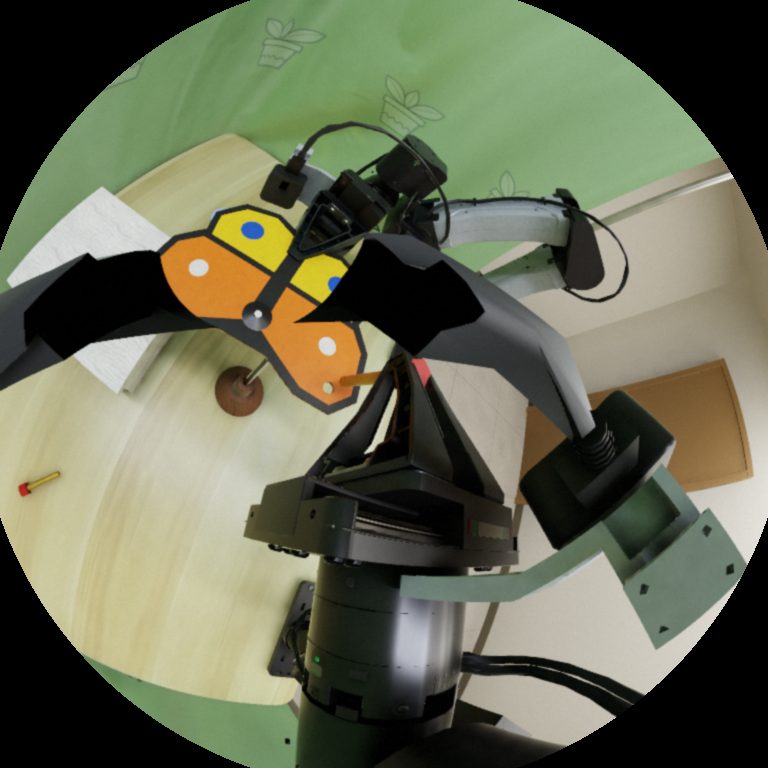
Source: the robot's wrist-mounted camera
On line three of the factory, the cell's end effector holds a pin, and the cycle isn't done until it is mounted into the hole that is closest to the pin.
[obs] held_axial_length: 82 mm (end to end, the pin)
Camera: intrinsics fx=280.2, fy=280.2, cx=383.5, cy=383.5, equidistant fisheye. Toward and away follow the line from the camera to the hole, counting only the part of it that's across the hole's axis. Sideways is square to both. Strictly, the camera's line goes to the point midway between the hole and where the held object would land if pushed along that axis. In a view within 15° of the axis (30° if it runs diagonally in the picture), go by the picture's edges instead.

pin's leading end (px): (343,381)
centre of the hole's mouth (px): (328,387)
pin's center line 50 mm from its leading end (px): (382,377)
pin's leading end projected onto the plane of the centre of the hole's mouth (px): (333,386)
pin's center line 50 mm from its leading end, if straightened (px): (383,363)
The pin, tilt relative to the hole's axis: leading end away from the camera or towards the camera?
away
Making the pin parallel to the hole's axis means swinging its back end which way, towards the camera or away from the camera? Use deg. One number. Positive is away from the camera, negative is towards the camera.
5
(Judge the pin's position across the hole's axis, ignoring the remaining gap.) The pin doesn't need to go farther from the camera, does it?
No, it doesn't.
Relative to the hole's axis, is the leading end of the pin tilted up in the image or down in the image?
up
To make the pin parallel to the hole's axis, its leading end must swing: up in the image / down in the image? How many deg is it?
down, 8°
